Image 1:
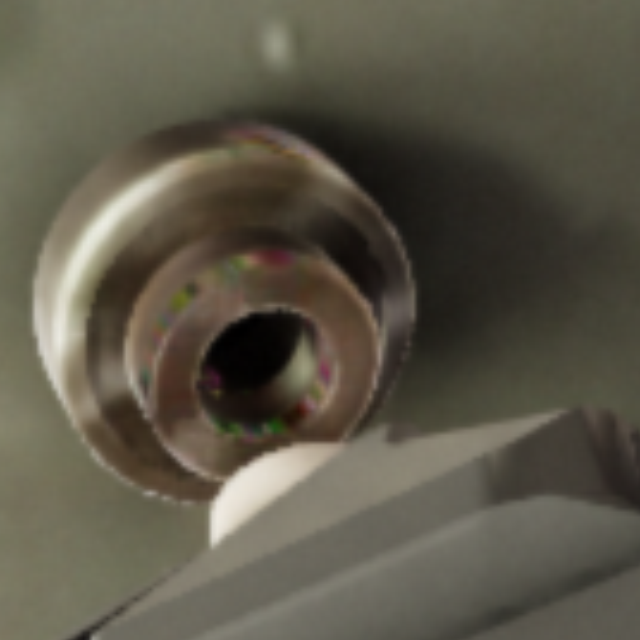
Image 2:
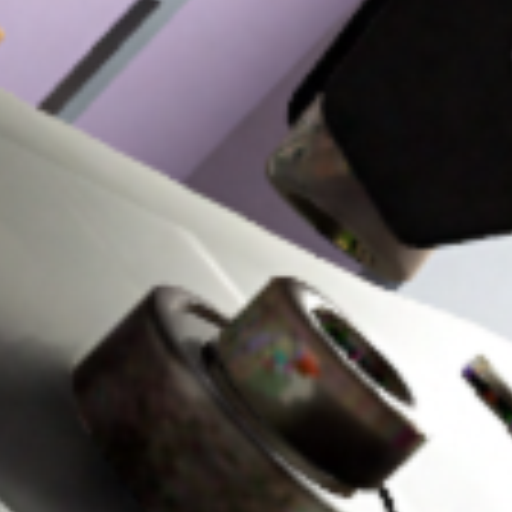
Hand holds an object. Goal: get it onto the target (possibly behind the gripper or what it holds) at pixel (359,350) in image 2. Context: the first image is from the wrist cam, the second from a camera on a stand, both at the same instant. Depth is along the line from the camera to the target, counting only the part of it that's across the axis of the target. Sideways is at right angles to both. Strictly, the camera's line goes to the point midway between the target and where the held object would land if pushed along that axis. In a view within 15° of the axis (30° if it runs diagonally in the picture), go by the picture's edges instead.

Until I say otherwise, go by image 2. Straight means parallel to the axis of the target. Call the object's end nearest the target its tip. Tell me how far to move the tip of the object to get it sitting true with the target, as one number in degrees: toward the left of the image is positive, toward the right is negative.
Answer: 6.3°
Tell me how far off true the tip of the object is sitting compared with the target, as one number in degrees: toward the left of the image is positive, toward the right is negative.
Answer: -6.3°
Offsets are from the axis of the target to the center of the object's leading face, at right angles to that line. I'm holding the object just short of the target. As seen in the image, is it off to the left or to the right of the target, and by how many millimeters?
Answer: To the left, 8.8 mm
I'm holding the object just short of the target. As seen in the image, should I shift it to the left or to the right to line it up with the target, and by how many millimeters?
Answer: To the right, 8.8 mm
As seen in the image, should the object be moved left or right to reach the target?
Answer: Right
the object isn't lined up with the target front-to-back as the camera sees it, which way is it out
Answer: back, away from the camera
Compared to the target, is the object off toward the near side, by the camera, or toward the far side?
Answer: Toward the far side, 2.9 mm.
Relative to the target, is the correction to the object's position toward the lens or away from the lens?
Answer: Toward the lens
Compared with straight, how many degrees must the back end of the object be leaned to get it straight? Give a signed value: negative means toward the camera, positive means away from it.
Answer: -16.6°
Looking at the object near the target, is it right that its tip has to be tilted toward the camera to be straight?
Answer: No
